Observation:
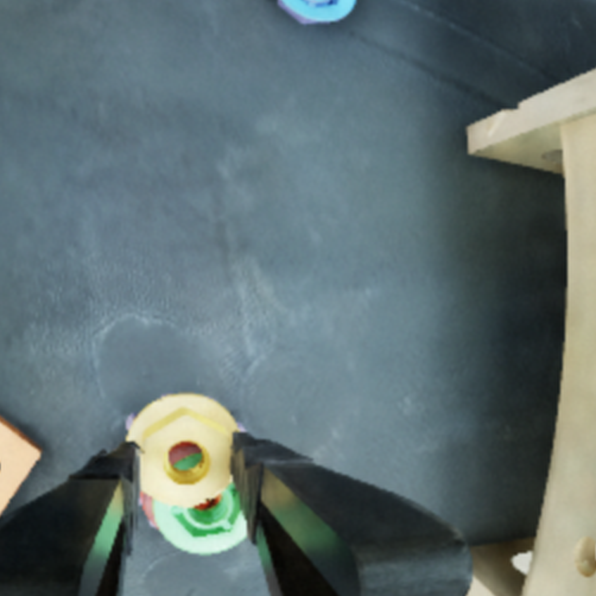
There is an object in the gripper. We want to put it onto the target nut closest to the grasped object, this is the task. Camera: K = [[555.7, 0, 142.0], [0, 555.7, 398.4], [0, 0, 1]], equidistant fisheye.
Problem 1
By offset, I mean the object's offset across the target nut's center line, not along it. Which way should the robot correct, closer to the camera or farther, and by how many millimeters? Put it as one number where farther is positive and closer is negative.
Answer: +21.1 mm
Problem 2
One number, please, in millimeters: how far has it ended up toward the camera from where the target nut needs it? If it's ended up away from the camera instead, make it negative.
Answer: +21.1 mm
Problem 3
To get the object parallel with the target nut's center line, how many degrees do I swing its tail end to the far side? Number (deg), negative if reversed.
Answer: 0.4
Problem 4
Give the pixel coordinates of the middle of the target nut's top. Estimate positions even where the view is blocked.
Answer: (208, 506)
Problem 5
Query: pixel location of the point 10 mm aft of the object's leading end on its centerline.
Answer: (186, 460)
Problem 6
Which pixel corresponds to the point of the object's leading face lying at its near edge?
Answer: (167, 395)
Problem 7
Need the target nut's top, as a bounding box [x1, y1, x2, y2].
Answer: [153, 453, 262, 555]
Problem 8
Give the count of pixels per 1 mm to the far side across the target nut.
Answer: 2.9
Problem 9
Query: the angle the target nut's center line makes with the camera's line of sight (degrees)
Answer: 23.2
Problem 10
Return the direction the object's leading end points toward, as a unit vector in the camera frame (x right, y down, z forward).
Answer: [0.01, -0.19, 0.98]
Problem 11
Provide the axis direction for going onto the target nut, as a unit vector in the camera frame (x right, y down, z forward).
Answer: [0.00, -0.19, 0.98]
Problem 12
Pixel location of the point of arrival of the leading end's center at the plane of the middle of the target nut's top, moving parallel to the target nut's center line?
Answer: (182, 446)
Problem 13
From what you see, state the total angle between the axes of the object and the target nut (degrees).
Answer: 0.7
